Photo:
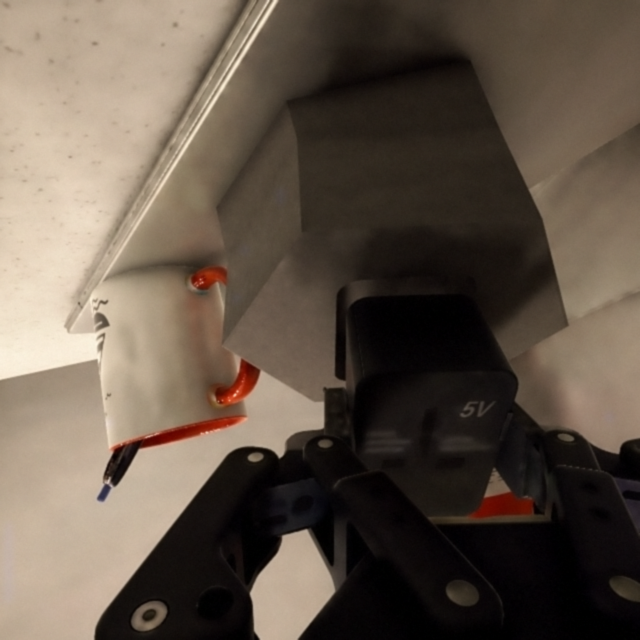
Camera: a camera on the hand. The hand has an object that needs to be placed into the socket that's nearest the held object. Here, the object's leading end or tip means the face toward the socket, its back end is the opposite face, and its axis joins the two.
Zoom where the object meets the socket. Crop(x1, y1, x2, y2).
crop(210, 220, 600, 610)
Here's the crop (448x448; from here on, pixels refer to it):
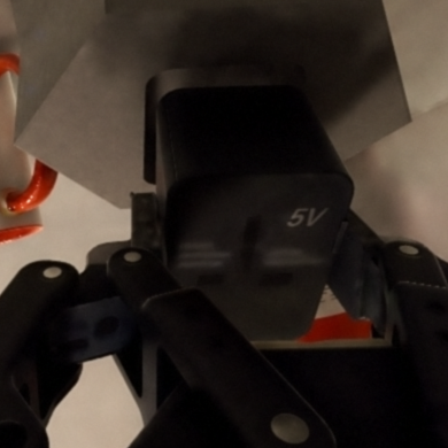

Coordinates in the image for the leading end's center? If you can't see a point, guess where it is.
[223, 177]

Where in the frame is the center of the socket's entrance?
[214, 134]

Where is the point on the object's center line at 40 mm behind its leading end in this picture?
[246, 271]

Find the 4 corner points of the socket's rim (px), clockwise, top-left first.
[145, 70], [315, 61], [262, 179], [143, 186]

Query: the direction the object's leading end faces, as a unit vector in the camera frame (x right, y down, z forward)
[-0.01, -0.58, 0.81]

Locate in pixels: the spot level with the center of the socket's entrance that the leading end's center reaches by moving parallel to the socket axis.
[216, 133]

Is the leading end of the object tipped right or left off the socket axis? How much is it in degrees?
left, 2.3°

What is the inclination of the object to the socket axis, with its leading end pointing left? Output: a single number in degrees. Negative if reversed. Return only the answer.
2.3

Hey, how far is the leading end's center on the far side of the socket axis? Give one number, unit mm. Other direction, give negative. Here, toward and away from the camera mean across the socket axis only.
-0.3

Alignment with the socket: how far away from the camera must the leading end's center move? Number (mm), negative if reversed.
0.3

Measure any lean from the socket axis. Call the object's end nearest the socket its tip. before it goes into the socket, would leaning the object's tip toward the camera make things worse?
no

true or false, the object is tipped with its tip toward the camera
false

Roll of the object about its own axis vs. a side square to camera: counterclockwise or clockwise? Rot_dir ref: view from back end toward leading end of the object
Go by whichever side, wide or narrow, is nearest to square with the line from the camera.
clockwise
